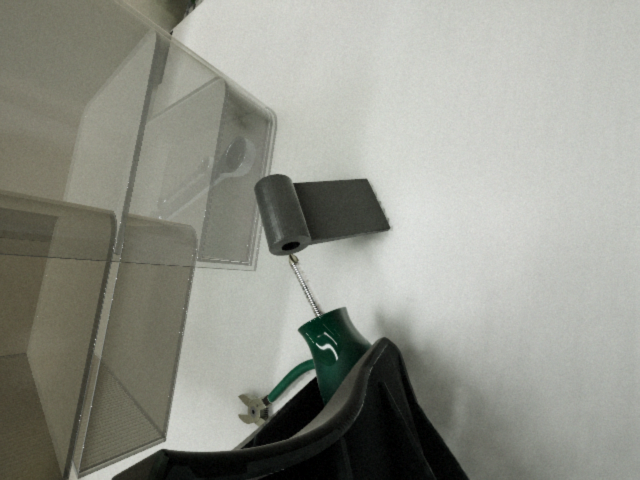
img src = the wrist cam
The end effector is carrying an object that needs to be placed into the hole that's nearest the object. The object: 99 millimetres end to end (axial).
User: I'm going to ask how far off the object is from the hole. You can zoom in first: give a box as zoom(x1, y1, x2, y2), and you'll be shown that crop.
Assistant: zoom(240, 220, 340, 320)
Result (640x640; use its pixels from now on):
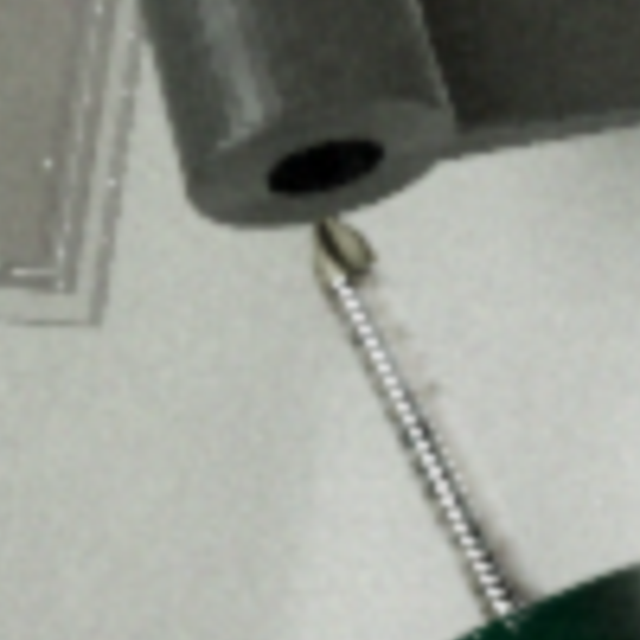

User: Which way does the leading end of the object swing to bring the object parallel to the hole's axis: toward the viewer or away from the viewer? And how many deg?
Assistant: 1.6 degrees away

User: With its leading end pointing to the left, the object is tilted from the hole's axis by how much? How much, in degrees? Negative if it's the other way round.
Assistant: 9.4

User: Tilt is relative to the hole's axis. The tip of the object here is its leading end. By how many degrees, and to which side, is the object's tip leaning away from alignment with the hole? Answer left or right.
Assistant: 9.4 degrees, left

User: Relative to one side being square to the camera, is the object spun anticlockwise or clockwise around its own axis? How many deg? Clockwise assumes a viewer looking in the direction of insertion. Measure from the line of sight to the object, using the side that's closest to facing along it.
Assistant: Unclear from this view: probably between 32.0 degrees clockwise and 13.0 degrees anticlockwise. A closer look or another angle would help.

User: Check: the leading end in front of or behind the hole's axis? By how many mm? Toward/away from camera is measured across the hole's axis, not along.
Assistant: 6 mm behind

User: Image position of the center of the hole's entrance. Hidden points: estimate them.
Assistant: (325, 167)

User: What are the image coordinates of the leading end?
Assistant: (321, 219)

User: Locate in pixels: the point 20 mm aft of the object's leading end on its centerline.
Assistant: (415, 411)

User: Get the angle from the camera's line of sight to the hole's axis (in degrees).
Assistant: 66.2

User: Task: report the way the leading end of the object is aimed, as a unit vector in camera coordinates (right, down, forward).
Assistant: [-0.45, -0.82, 0.34]

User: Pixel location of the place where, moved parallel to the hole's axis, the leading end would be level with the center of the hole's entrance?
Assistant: (315, 198)

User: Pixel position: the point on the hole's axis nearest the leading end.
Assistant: (331, 189)
